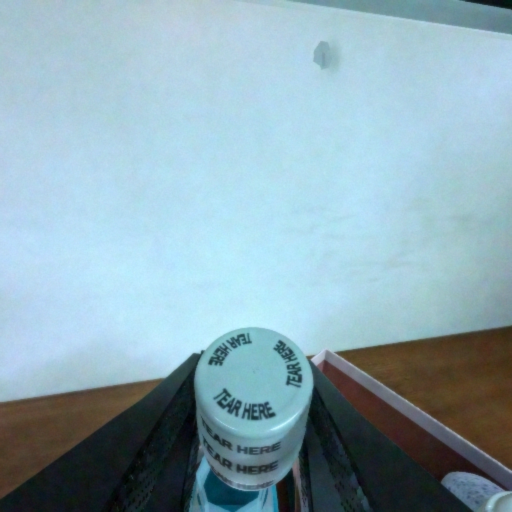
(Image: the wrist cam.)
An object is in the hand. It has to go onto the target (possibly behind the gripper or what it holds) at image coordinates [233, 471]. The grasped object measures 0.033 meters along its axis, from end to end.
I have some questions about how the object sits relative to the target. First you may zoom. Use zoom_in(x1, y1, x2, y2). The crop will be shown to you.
zoom_in(150, 222, 440, 512)
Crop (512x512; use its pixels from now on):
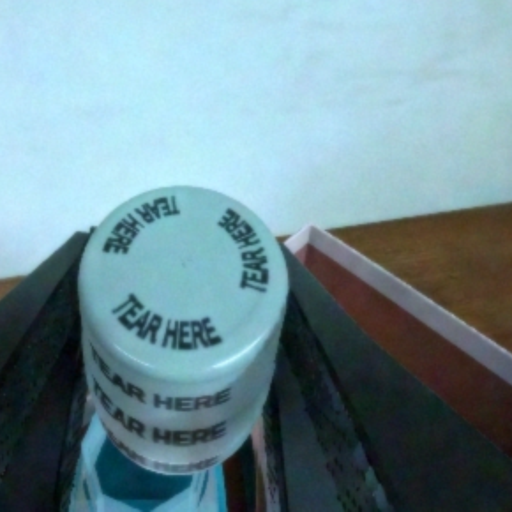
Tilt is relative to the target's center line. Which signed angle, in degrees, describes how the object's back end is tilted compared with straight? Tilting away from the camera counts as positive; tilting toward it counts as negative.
-8.1°
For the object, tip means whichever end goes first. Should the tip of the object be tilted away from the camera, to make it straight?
No
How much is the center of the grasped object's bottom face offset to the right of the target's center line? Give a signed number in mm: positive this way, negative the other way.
+6
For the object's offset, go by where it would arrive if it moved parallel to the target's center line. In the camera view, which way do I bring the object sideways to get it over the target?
To the left
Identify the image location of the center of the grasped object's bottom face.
[178, 367]
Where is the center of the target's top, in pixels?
[146, 440]
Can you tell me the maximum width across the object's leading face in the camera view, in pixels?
191 px
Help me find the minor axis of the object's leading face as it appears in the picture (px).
172 px
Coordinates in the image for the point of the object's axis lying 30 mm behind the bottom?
[183, 271]
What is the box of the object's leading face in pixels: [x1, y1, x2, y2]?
[91, 286, 264, 476]
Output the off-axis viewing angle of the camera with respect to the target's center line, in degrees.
26.2°
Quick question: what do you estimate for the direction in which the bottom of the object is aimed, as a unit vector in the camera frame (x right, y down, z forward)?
[-0.04, 0.84, 0.55]
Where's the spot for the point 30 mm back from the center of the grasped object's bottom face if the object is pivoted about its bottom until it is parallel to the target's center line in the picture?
[183, 247]
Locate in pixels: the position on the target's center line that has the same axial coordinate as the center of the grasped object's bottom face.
[146, 365]
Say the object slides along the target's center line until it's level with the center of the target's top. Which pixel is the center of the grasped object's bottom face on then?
[175, 441]
